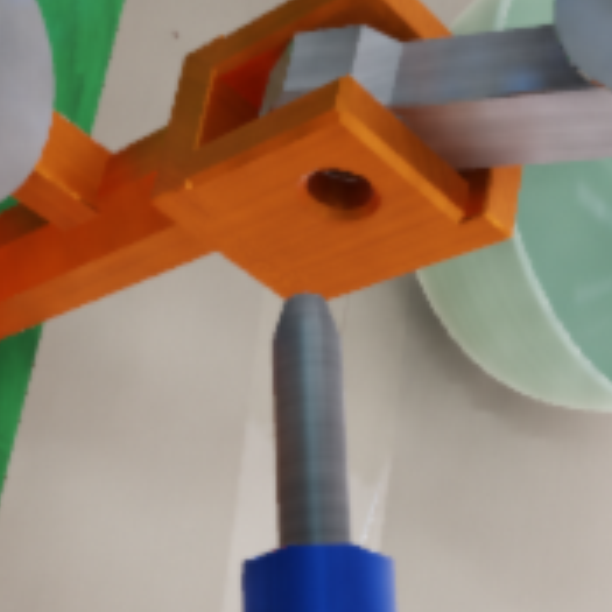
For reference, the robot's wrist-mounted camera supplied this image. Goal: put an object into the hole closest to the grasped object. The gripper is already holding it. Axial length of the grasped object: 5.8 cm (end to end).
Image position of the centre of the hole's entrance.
[338, 194]
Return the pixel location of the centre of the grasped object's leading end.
[304, 301]
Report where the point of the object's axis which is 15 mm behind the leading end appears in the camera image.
[311, 461]
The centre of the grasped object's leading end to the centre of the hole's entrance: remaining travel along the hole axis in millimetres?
16.5 mm
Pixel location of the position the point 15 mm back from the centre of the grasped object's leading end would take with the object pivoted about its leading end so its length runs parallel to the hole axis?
[272, 459]
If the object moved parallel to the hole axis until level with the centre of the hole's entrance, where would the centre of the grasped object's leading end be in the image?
[337, 140]
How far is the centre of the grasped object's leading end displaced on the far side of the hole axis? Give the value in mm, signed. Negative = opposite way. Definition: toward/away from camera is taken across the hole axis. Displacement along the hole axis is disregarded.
-8.2
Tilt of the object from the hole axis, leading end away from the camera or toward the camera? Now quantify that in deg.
1 degree away
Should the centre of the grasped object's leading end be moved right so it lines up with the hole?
yes
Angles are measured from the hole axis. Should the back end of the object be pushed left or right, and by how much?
Left, 12°
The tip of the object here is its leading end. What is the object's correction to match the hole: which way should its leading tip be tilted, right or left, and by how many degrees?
Right, 12 degrees
